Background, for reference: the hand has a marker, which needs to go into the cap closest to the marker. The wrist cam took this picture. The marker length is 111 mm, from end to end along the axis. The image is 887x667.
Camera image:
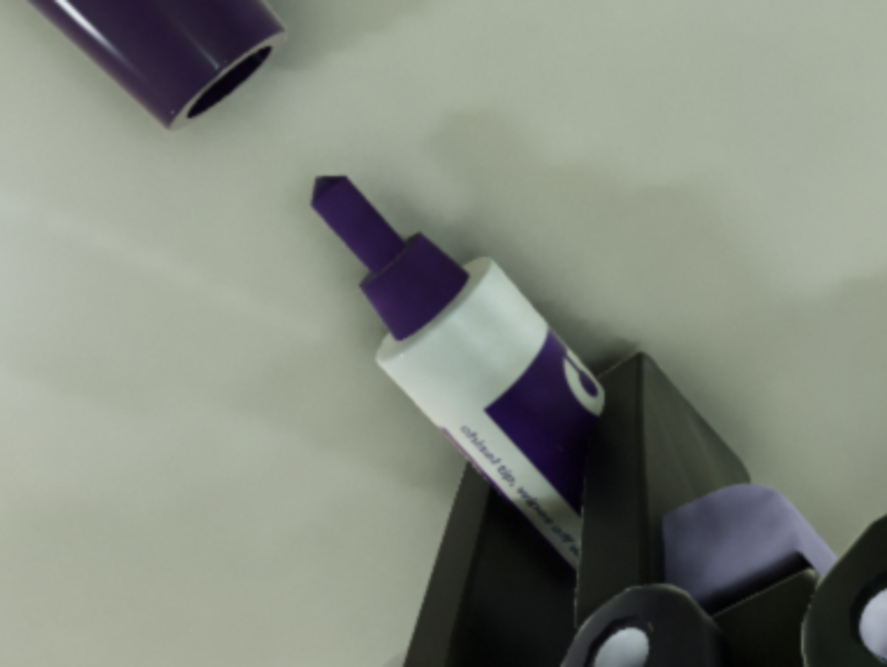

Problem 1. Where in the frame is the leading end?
[315, 176]
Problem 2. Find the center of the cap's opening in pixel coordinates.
[230, 82]
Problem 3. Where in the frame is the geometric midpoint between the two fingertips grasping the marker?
[611, 464]
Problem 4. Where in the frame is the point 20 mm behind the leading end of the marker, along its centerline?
[437, 312]
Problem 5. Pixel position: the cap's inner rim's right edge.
[272, 46]
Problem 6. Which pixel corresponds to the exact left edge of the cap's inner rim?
[187, 118]
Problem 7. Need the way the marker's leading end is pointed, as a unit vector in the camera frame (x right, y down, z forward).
[-0.64, -0.75, -0.16]
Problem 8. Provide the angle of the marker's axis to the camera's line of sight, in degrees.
89.4
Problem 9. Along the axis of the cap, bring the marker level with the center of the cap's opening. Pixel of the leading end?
[230, 85]
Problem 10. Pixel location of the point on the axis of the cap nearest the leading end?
[316, 175]
